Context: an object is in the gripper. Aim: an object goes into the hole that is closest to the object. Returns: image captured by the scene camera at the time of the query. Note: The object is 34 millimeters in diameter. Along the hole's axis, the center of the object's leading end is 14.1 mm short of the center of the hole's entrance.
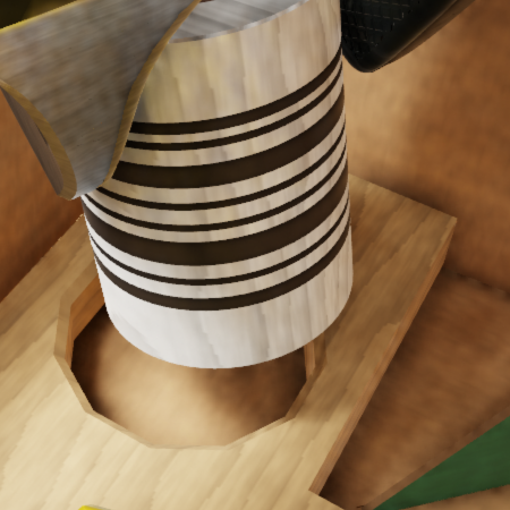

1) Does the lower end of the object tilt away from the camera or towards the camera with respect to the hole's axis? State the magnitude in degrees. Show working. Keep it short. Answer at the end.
Lower end at (227, 277)
30 mm back along its center line: (200, 90)
If it were straight, that would be at (242, 114)
The difference has a component of 25.3 px away from the camera
At about 5.53 px/mm, that's 25.3 / 5.53 = 4.6 mm
Its top leans asin(4.6 / 30) = 9° that way, so its lower end points towards the camera
So: 9° towards

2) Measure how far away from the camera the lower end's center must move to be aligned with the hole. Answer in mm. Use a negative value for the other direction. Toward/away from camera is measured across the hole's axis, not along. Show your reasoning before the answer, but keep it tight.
Lower end at (227, 277), hole at (190, 329)
Gap along the axis ≈ 14.1 mm
Pushed straight in, it lands at (221, 338)
Its miss has a component of 7.1 px towards the camera
Scale that way ≈ 5.56 px/mm
Offset = 7.1 / 5.56 = 1.3 mm
So: 1.3

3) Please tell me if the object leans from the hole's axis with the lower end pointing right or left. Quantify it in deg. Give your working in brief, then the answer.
Lower end at (227, 277)
30 mm back along its center line: (200, 90)
If it were straight, that would be at (242, 114)
The difference has a component of 43.8 px left
At about 8.46 px/mm, that's 43.8 / 8.46 = 5.2 mm
Its top leans asin(5.2 / 30) = 10° that way, so its lower end points right
So: 10° right

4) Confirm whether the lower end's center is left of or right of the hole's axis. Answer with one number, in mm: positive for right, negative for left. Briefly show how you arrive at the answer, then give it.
Lower end at (227, 277), hole at (190, 329)
Gap along the axis ≈ 14.1 mm
Pushed straight in, it lands at (221, 338)
Its miss has a component of 31.8 px right
Scale that way ≈ 6.79 px/mm
Offset = 31.8 / 6.79 = 4.7 mm
So: 4.7
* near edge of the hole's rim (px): (179, 448)
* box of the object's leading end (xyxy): [105, 202, 353, 370]
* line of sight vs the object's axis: 49°
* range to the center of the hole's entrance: 15.1 cm
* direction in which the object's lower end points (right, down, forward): [0.13, 0.82, 0.56]
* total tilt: 13°
